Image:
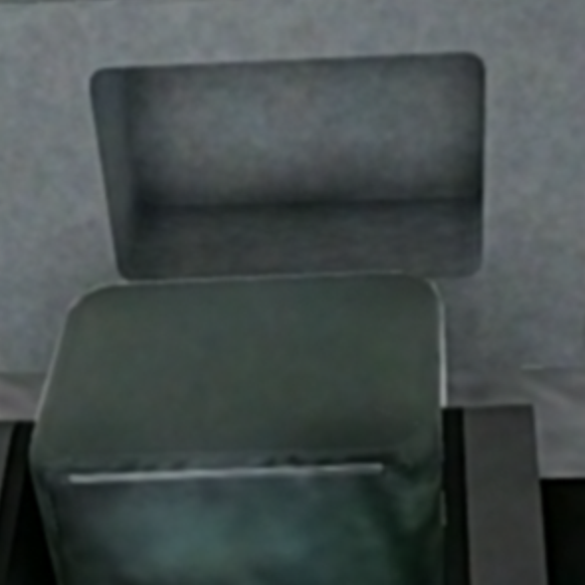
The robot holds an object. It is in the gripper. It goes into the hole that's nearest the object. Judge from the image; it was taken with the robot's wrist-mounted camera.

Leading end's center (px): (263, 359)
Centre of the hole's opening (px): (289, 175)
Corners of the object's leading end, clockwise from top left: (82, 277), (429, 261), (435, 438), (115, 446)
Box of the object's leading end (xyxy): [82, 261, 435, 446]
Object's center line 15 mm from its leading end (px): (247, 471)
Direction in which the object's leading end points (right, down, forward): [0.14, -0.67, 0.73]
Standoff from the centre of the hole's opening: 26.6 mm
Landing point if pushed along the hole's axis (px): (289, 195)
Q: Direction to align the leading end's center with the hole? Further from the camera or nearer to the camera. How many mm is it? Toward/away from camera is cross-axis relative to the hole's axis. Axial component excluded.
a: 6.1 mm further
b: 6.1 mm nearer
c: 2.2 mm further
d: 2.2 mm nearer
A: d
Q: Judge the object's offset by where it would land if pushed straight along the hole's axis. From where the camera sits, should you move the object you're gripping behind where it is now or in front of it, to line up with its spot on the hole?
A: In front
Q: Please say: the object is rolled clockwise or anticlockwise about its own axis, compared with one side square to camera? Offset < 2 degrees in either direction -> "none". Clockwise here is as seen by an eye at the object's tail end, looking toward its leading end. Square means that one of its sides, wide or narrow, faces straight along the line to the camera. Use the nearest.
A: Anticlockwise
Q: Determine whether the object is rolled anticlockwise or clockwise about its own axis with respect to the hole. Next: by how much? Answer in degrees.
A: 1 degree anticlockwise
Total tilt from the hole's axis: 1 degree
